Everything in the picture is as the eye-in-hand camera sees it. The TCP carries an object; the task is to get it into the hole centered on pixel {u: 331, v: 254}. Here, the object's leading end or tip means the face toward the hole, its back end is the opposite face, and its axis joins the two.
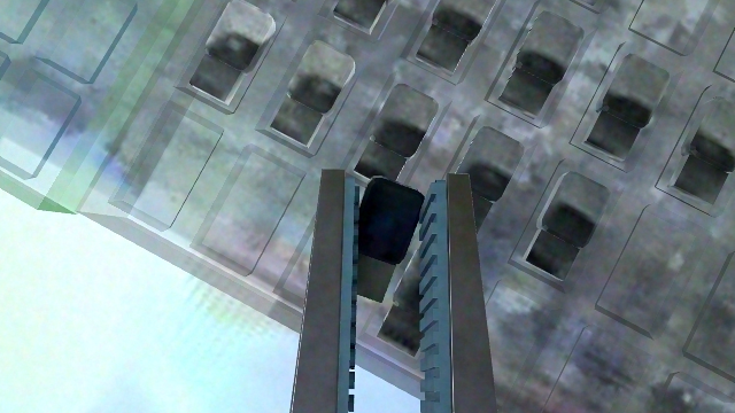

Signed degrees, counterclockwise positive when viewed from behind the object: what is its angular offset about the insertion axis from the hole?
+8
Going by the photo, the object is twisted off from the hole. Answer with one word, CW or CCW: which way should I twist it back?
CW
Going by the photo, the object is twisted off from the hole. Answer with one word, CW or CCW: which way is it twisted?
CCW
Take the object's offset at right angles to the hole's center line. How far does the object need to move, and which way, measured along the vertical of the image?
4.8 mm toward the bottom
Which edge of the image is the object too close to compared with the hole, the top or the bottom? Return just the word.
top
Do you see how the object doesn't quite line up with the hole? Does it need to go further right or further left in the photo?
It needs to go further left.
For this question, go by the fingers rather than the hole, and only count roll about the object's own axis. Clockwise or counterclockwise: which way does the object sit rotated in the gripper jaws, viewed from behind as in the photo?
Clockwise
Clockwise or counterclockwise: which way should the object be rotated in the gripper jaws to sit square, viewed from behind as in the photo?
Counterclockwise
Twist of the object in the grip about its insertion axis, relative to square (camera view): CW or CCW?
CW
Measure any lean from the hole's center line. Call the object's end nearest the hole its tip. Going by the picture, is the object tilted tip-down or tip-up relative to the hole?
tip-up
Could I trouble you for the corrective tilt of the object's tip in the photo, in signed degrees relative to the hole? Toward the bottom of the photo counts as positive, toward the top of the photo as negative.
+13°
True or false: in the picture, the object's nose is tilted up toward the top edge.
True
